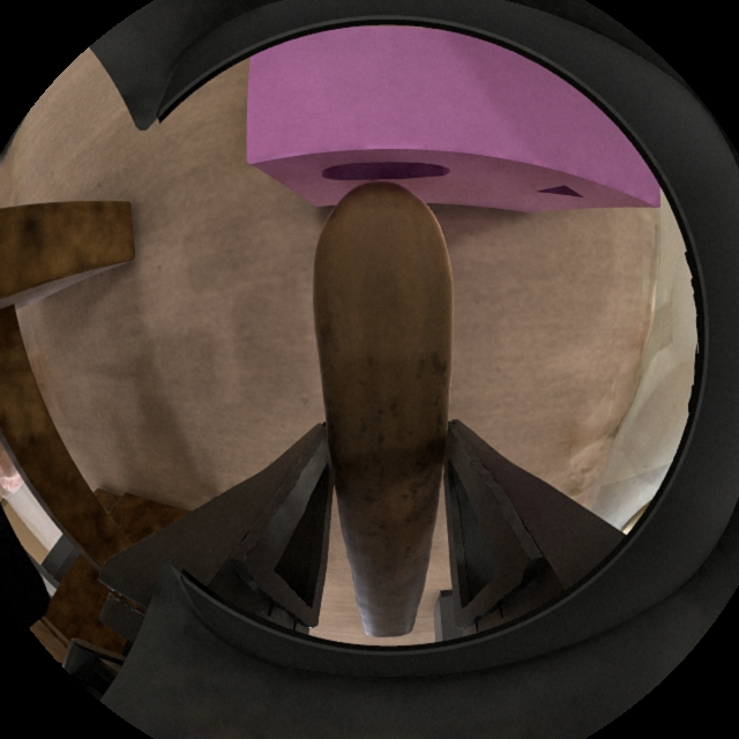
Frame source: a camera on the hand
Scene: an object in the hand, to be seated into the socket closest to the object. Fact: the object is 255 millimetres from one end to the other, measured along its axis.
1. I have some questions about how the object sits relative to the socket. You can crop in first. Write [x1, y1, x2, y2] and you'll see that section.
[100, 130, 520, 550]
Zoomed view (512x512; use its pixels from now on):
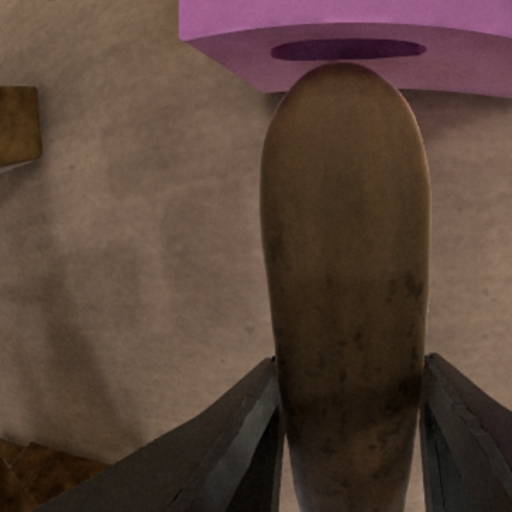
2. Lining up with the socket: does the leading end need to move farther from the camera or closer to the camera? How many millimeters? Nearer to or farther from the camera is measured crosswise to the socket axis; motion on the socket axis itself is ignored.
closer, 1.8 mm
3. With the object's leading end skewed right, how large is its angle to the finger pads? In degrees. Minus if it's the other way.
0
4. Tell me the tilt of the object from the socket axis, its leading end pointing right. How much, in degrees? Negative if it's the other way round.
0
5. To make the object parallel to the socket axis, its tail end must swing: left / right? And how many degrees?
0 degrees
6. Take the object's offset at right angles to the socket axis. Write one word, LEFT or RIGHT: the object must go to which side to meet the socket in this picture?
RIGHT
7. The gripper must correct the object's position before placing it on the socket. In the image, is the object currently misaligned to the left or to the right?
To the left
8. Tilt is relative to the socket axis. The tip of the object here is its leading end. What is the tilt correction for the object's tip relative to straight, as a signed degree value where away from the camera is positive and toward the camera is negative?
-3°
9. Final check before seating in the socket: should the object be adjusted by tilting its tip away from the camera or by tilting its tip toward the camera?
It should be adjusted by tilting its tip 3° toward the camera.
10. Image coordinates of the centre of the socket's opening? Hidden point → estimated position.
x=348, y=50
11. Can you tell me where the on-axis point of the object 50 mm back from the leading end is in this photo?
x=348, y=282
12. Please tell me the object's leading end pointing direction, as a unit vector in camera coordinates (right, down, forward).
[-0.04, -0.93, -0.36]
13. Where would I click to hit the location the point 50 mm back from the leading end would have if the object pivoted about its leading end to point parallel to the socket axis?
x=346, y=278
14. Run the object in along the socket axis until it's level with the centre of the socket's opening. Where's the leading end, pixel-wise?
x=339, y=52
